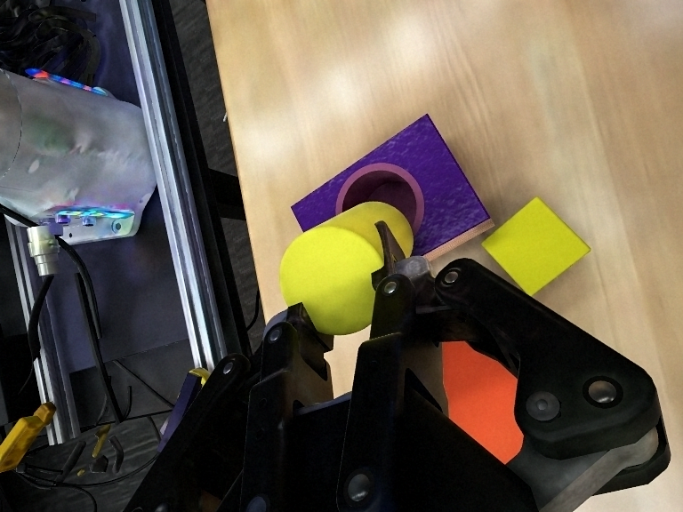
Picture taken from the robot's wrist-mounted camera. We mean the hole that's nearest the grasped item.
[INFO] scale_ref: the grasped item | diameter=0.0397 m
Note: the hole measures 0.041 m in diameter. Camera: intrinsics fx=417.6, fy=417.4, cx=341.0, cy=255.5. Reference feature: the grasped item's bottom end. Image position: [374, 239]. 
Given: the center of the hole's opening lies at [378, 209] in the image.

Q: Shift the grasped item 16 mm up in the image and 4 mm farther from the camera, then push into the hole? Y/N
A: No. Tilt the grasped item's tail end 11.7 degrees up in the image and 9.3 degrees farther from the camera, pivoting on its leading end. Then make that move, and guide it straight in.

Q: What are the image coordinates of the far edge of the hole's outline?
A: [343, 201]

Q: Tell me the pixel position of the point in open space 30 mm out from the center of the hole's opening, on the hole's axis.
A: [358, 202]

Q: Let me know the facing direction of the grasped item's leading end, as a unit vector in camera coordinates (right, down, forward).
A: [0.27, -0.23, 0.93]

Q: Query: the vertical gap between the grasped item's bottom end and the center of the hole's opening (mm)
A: 6

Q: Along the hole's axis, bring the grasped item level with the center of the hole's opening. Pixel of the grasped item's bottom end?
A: [378, 240]
